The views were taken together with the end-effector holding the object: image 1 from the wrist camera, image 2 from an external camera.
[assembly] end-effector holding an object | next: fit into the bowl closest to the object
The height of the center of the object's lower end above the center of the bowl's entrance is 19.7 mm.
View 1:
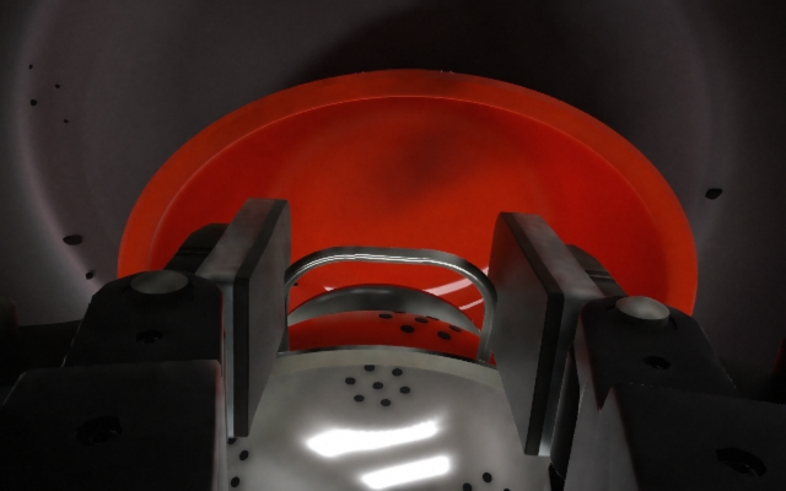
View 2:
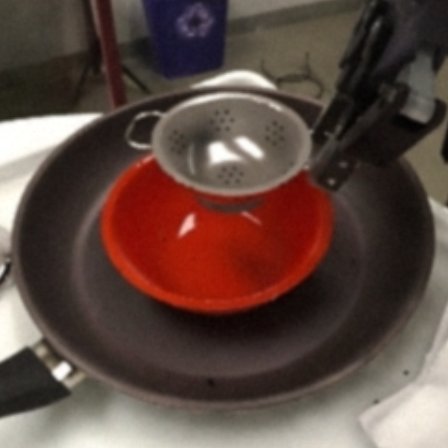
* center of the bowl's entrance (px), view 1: [405, 331]
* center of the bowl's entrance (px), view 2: [217, 208]

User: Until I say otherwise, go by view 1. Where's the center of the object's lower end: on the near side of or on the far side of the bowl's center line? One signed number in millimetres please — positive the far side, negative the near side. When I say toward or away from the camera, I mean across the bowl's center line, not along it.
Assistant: -9.0
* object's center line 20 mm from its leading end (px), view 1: [376, 429]

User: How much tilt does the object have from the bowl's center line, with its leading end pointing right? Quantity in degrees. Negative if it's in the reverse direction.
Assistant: -0.2
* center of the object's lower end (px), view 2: [230, 182]
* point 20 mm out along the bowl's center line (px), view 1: [406, 387]
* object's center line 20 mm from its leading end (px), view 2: [231, 160]
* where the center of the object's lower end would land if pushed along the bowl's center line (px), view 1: [380, 309]
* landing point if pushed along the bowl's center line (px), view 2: [231, 202]

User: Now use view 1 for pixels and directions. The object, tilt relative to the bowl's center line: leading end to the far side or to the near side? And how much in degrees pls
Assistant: 2.0° to the far side

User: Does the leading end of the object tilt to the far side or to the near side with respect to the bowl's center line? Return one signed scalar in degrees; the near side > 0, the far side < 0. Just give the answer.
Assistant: -2.0
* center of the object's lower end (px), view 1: [378, 364]
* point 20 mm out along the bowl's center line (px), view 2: [215, 188]
